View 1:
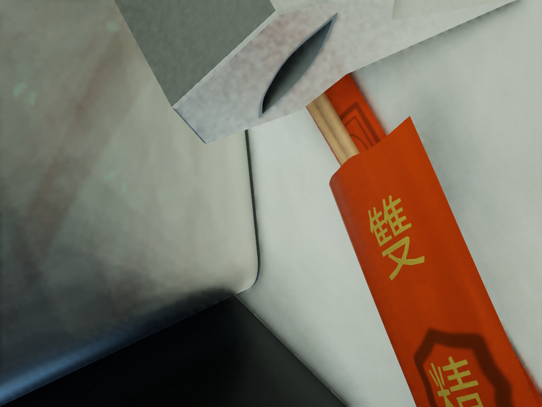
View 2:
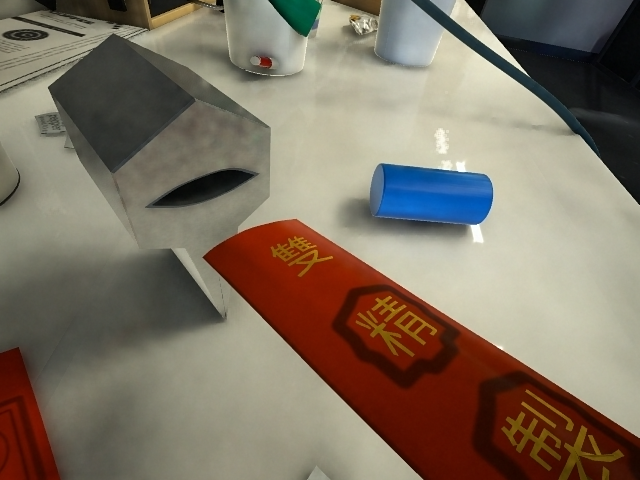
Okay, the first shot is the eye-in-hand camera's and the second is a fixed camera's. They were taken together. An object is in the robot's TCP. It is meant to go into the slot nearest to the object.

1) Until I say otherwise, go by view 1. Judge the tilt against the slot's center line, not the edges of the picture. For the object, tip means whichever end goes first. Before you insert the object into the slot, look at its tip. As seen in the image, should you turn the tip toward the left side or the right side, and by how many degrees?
The left side, 7.9 degrees
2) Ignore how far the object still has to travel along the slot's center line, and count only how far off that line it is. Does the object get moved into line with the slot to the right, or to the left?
left
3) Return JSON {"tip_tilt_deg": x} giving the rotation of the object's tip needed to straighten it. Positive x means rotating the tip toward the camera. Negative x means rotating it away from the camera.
{"tip_tilt_deg": 6.6}
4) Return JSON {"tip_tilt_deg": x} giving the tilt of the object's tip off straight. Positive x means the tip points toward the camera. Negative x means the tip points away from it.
{"tip_tilt_deg": -6.6}
